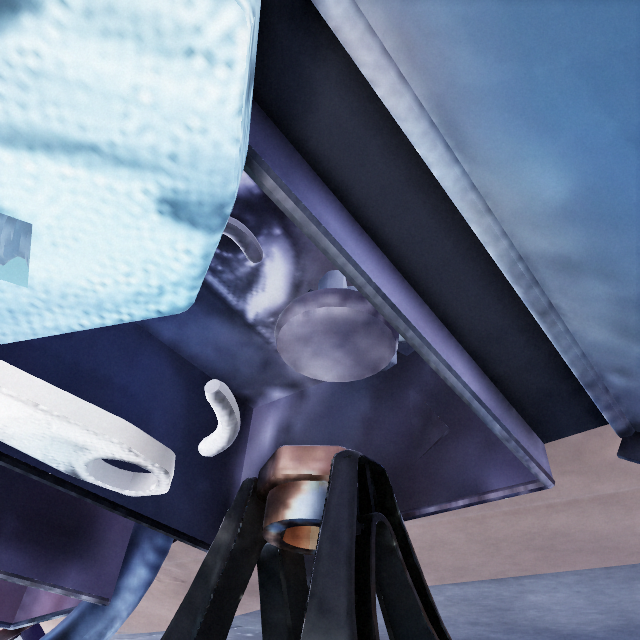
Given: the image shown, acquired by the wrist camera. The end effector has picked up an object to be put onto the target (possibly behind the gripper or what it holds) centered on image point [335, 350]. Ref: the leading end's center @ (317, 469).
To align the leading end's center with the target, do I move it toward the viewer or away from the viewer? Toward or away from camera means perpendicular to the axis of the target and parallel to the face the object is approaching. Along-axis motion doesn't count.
toward
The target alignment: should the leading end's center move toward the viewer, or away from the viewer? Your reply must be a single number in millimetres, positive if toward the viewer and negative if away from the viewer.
13.1
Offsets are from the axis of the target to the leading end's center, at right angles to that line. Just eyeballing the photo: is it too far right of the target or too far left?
It's too far left.
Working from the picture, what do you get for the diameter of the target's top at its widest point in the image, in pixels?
119
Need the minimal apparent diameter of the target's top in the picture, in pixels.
75
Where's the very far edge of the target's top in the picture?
(332, 385)
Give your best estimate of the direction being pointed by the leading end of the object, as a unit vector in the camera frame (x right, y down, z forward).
[0.07, -0.74, 0.67]
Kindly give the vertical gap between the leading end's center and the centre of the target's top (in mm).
25.9
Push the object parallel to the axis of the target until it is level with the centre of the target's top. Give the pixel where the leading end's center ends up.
(323, 380)
